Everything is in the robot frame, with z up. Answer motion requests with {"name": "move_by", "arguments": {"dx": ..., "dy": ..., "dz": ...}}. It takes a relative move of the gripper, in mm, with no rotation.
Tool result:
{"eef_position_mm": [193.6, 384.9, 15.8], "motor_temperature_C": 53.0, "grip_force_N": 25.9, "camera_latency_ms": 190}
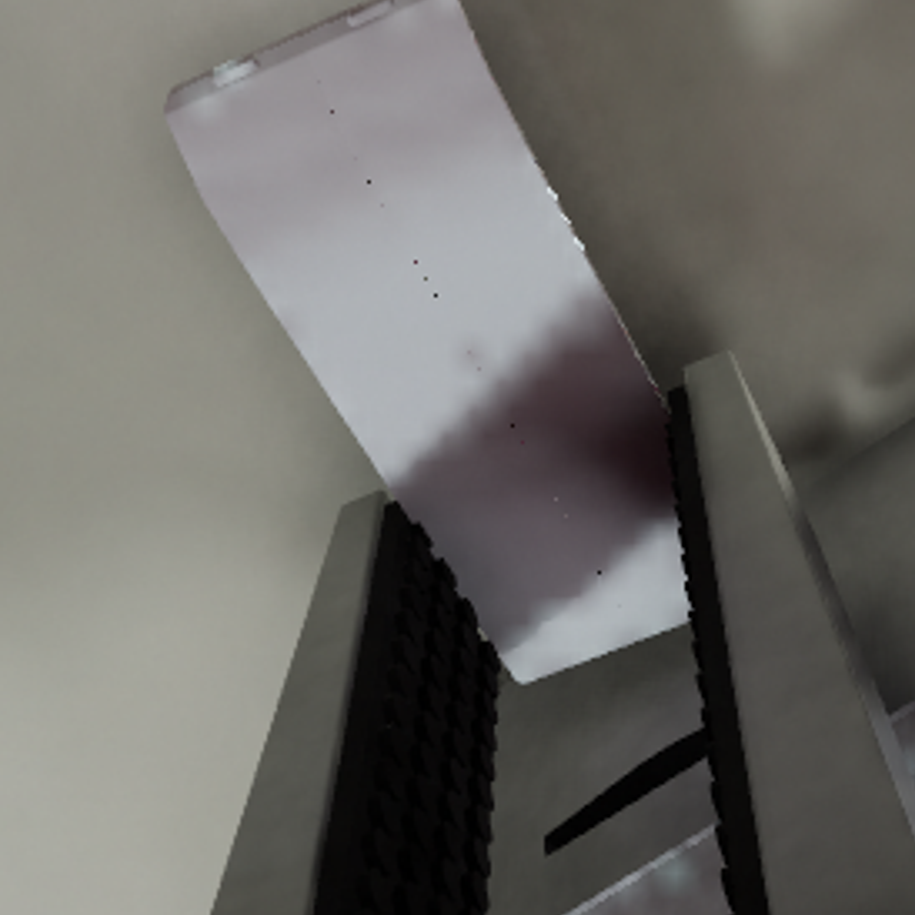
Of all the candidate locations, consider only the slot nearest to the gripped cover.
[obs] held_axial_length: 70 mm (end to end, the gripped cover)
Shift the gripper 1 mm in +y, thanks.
{"name": "move_by", "arguments": {"dx": 0.0, "dy": 1.0, "dz": 0.0}}
